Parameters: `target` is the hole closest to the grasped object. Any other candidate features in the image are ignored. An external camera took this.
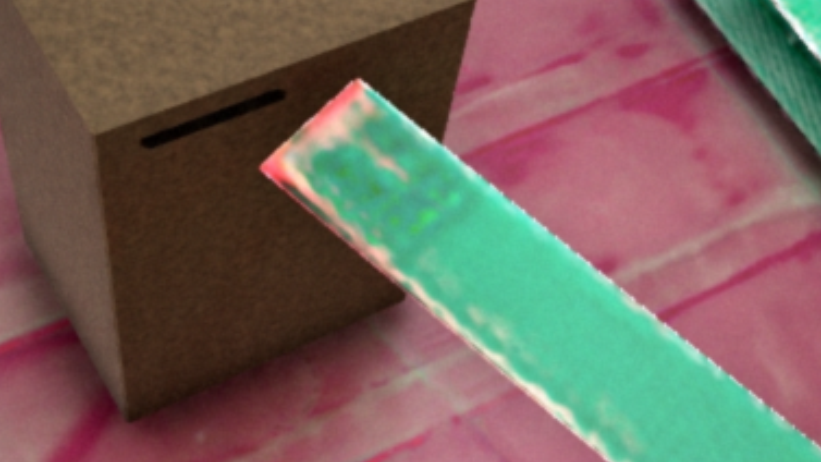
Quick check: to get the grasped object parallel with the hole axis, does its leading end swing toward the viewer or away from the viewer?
Away
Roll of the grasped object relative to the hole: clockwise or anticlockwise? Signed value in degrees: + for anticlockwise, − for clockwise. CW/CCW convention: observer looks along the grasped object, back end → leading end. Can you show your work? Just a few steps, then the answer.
Across its leading end, its midline runs from [260, 165] to [356, 80]
Matched to the hole, that would run from [260, 160] to [355, 85]
So it's rolled about 7° anticlockwise
Answer: 7
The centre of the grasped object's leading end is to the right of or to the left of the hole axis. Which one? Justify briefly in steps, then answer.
Leading end at [309, 122], hole at [215, 118]
Gap along the axis ≈ 4.9 mm
Pushed straight in, it lands at [286, 88]
Its miss has a component of 76.6 px to the right
Scale that way ≈ 9.39 px/mm
Offset = 76.6 / 9.39 = 8.2 mm
Answer: Right
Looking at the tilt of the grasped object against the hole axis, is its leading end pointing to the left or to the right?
Left
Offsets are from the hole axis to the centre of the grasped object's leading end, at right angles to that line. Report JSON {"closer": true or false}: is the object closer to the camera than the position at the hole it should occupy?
{"closer": false}
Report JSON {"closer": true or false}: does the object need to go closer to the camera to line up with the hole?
{"closer": true}
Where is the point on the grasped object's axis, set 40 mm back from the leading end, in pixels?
[601, 351]
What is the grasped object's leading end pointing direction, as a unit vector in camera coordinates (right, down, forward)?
[-0.76, -0.62, 0.20]
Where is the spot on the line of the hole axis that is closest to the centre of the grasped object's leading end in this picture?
[236, 153]
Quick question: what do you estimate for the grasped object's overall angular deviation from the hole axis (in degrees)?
18°
